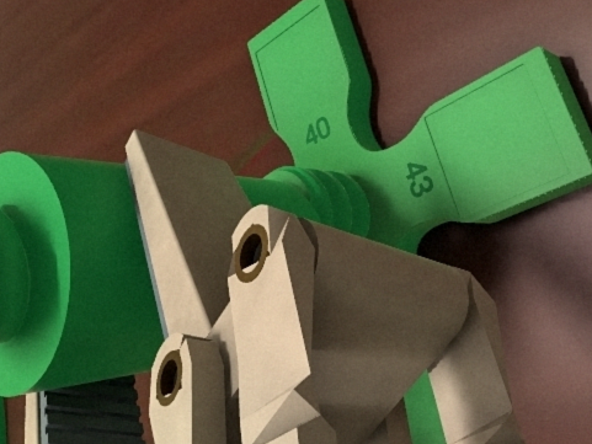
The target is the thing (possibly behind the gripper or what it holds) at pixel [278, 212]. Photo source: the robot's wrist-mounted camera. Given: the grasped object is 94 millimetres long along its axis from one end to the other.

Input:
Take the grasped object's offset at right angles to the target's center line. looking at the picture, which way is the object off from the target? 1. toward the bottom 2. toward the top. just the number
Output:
1
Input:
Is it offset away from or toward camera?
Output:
Away
